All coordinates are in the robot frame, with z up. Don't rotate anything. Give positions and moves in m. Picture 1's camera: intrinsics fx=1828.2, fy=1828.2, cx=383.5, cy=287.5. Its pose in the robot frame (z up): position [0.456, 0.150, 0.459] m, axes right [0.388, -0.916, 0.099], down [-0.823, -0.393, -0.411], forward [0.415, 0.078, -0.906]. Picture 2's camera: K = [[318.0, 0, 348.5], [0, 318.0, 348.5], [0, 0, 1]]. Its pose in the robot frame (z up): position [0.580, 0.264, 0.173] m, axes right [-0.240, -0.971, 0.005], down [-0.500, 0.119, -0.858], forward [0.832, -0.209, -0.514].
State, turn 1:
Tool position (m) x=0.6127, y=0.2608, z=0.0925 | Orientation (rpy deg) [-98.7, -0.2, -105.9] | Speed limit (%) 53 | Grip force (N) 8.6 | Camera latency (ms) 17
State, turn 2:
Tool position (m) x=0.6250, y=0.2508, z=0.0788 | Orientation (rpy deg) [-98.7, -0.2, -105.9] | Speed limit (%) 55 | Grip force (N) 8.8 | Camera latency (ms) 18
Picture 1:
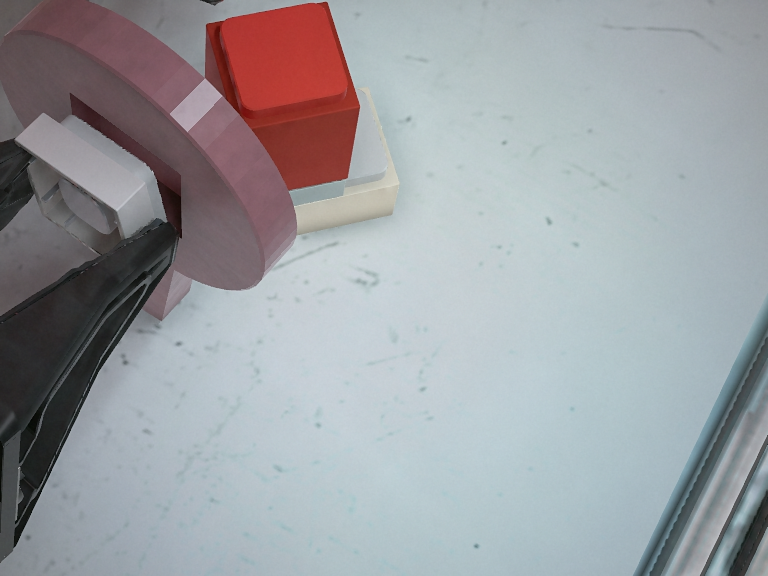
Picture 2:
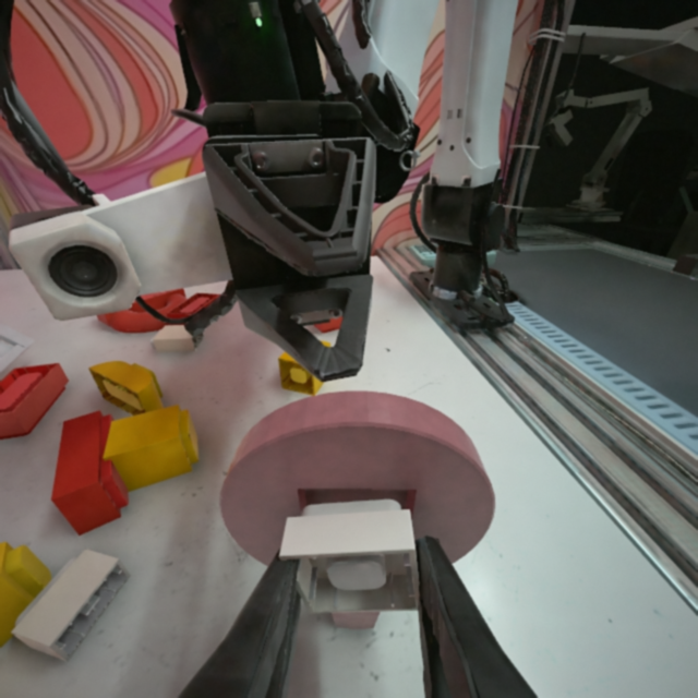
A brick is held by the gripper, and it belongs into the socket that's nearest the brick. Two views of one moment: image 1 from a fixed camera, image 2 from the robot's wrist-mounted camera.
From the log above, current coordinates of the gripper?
x=0.6250, y=0.2508, z=0.0788
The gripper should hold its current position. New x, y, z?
x=0.6250, y=0.2508, z=0.0788
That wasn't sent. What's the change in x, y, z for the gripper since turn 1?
x=0.0123, y=-0.0100, z=-0.0137
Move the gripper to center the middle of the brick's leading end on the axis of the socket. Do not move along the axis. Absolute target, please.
x=0.6250, y=0.2509, z=0.0773
